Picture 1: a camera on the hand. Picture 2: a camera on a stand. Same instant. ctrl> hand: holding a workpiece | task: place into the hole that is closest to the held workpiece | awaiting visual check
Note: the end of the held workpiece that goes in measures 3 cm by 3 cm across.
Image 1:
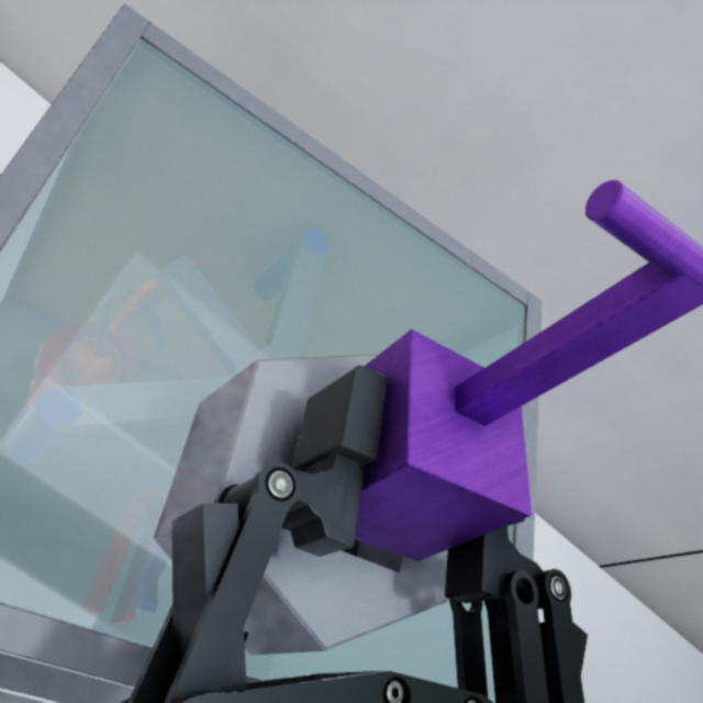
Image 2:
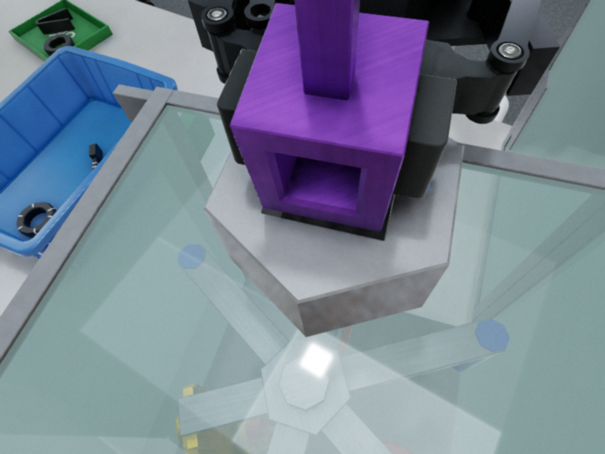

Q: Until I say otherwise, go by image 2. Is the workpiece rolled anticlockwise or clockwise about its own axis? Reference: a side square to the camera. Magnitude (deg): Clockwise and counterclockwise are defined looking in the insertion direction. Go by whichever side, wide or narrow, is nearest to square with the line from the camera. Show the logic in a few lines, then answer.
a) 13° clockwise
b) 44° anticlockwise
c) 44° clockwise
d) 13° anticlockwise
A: Across its leading end, its midline runs from [277, 157] to [391, 178]
Square to the camera, that would run from [275, 168] to [392, 166]
So it's rolled about 13° clockwise
So: a

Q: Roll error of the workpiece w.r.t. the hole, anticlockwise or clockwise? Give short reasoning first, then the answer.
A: Across its leading end, its midline runs from [277, 157] to [391, 178]
Matched to the hole, that would run from [278, 156] to [391, 179]
So it's rolled about 2° anticlockwise
So: anticlockwise

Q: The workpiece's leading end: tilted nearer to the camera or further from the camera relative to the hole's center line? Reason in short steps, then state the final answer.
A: Leading end at [333, 167]
30 mm back along its center line: [333, 86]
If it were straight, that would be at [333, 72]
The difference has a component of 13.5 px nearer to the camera
At about 3.66 px/mm, that's 13.5 / 3.66 = 3.7 mm
Its tail end leans asin(3.7 / 30) = 7° that way, so its leading end points further from the camera
So: further
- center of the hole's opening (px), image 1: [355, 482]
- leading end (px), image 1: [367, 479]
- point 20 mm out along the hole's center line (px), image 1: [411, 461]
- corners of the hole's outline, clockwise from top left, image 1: [312, 394], [416, 446], [399, 573], [281, 527]
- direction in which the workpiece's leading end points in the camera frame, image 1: [-0.57, 0.47, 0.67]
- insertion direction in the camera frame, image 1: [-0.58, 0.36, 0.73]
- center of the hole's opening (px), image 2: [336, 175]
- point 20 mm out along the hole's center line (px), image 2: [337, 122]
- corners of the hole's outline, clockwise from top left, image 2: [296, 122], [406, 141], [384, 241], [260, 213]
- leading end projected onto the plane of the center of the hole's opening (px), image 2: [333, 175]
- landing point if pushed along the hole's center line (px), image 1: [358, 483]

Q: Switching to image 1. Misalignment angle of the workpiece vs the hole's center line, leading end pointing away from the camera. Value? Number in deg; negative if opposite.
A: -3

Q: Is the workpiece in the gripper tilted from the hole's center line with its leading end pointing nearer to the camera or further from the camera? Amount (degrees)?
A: nearer, 3°
